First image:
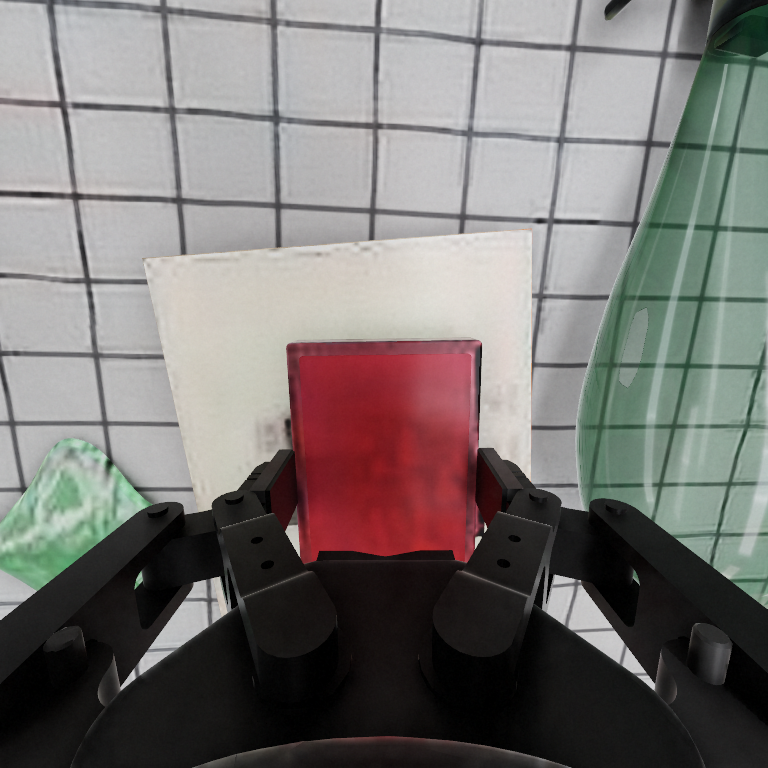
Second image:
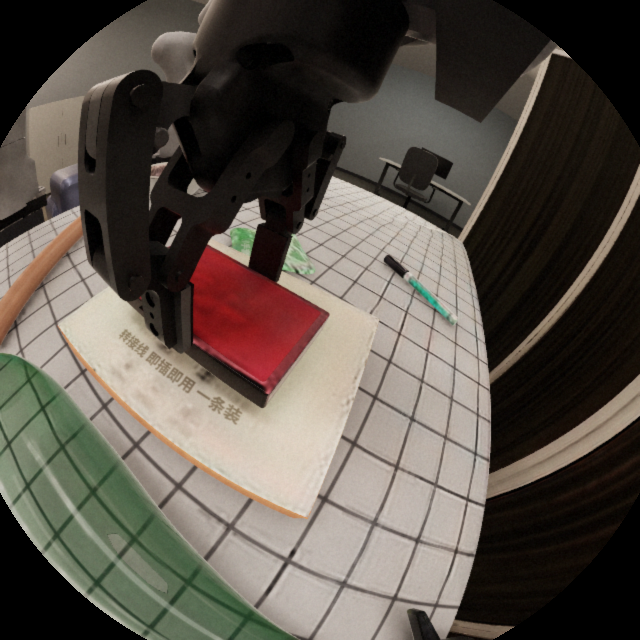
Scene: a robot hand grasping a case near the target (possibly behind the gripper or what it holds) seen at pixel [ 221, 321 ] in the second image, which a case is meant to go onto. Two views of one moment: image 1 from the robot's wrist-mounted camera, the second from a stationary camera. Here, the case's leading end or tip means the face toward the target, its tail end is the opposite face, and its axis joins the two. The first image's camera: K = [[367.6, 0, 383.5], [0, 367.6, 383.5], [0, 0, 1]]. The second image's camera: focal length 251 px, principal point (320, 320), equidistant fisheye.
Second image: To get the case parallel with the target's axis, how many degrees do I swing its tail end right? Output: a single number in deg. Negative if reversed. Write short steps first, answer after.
Leading end at (213, 308)
10 mm back along its center line: (215, 295)
If it were straight, that would be at (214, 296)
The difference has a component of 1.0 px right
At about 1.69 px/mm, that's 1.0 / 1.69 = 0.6 mm
Its tail end leans asin(0.6 / 10) = 3° that way, so its leading end points left
So: -3
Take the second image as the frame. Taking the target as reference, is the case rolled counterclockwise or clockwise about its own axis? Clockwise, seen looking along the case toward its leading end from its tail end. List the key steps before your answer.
Across its leading end, its midline runs from (156, 267) to (298, 363)
Matched to the target, that would run from (151, 270) to (301, 358)
So it's rolled about 4° clockwise
So: clockwise
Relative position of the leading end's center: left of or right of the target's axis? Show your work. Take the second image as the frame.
Leading end at (213, 308), target at (221, 321)
Gap along the axis ≈ 18.9 mm
Pushed straight on, it lands at (214, 329)
Its miss has a component of 7.6 px left
Scale that way ≈ 1.46 px/mm
Offset = 7.6 / 1.46 = 5.2 mm
So: left
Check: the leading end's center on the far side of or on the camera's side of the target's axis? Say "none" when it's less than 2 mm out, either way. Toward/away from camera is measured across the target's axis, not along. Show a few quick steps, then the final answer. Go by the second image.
The second image: leading end at (213, 308), target at (221, 321)
The first image: leading end at (386, 477), target at (365, 462)
Let g be the gap along the axis, d the offset away from the second image's camera, and s the offset to the right in the second image
s ≈ -5.2 mm
In the second image it looks 7.6 mm out along the axis: 0.68 g + 0.73 d + 0.02 s = 7.6
In the first image it looks 8.9 mm across the axis (right is positive): -0.76 d - 0.65 s = 8.9
Solving: g = 19.1 mm, d = -7.3 mm
So: camera's side
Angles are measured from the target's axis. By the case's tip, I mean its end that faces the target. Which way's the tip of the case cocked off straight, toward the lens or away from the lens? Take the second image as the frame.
Toward
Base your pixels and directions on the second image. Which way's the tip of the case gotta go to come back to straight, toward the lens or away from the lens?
Away
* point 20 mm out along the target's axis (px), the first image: (366, 482)
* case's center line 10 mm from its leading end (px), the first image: (386, 488)
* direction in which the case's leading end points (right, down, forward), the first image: [0.00, -0.20, 0.98]
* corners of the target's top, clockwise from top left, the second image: (56, 325), (197, 232), (380, 318), (309, 520)
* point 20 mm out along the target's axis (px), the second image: (222, 299)
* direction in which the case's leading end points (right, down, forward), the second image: [-0.33, 0.72, 0.61]
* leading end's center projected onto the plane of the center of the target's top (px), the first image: (383, 459)
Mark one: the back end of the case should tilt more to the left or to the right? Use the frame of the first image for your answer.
right
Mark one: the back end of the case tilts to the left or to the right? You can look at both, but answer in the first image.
left
